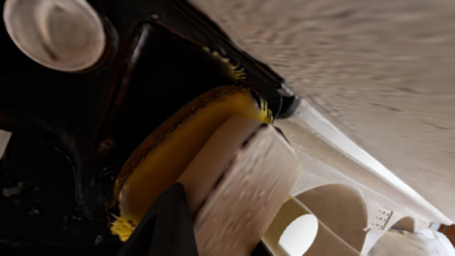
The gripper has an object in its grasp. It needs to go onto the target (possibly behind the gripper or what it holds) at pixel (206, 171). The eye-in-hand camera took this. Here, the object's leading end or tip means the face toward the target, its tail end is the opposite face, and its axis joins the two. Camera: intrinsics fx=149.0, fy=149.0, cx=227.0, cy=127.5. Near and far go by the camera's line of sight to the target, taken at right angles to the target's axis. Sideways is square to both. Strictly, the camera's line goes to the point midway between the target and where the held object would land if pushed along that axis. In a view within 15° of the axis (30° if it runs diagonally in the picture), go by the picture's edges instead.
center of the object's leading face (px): (215, 186)
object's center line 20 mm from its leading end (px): (231, 207)
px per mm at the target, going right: 1.7
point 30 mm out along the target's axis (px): (225, 205)
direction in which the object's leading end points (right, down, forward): [-0.44, -0.17, 0.88]
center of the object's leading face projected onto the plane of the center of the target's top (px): (213, 181)
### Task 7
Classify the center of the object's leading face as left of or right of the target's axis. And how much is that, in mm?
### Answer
0 mm
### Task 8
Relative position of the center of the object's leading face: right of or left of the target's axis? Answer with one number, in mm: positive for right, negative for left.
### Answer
0
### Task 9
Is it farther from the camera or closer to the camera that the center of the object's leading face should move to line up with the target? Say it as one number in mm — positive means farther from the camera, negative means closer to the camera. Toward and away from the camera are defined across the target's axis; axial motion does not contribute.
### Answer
-9
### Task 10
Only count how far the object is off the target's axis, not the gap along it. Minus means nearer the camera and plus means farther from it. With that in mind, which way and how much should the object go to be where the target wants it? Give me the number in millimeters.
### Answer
-9 mm
